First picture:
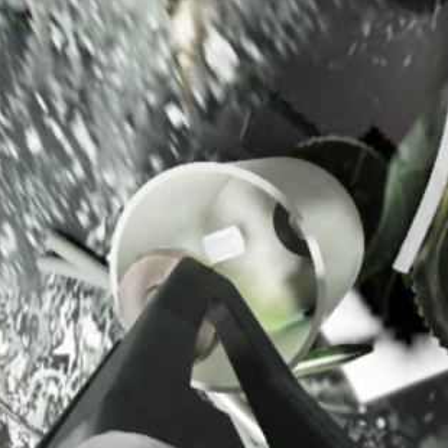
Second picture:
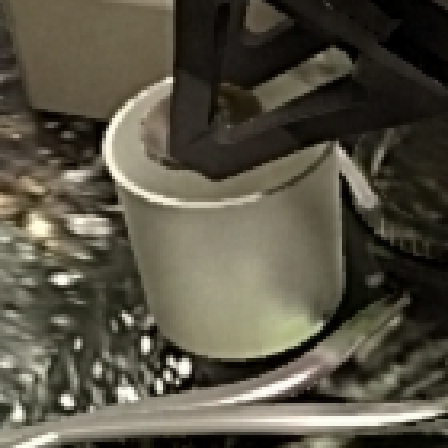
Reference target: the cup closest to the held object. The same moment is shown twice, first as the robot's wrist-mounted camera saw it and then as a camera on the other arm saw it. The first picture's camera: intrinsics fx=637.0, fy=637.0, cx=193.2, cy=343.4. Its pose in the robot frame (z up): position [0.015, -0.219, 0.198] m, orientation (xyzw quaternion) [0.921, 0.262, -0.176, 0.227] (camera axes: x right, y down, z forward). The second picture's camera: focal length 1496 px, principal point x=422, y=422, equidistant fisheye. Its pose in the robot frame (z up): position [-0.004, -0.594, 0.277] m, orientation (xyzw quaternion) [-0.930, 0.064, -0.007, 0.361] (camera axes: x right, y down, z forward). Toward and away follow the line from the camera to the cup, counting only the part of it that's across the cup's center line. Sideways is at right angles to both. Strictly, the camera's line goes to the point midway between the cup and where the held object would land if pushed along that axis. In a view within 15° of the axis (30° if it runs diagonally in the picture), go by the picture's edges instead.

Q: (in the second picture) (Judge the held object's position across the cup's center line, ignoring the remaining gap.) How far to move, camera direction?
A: 7.3 mm away from the camera.
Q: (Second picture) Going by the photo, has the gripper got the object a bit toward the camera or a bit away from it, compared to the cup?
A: A bit toward the camera, 7.3 mm.
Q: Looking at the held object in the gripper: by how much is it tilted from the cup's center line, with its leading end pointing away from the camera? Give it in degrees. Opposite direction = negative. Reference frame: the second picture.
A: 0
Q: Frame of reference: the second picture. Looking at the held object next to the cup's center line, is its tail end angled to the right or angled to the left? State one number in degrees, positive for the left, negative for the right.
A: +2
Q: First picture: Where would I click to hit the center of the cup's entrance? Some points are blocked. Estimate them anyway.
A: x=209, y=284
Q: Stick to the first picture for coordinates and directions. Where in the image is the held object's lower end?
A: x=176, y=305
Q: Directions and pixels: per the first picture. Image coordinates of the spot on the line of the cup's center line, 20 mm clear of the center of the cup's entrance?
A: x=172, y=306
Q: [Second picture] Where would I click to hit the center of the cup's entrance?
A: x=221, y=131
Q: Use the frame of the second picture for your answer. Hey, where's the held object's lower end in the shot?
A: x=204, y=134
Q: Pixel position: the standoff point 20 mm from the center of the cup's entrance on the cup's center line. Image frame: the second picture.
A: x=211, y=65
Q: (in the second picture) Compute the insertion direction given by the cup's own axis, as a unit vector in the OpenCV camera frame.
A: [0.03, 0.67, 0.74]
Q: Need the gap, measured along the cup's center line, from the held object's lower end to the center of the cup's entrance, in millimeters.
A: 5.1 mm
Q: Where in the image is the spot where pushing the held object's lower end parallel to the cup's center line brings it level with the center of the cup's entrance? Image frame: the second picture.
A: x=206, y=151
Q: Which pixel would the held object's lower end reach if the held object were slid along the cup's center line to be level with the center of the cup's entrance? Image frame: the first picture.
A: x=185, y=300
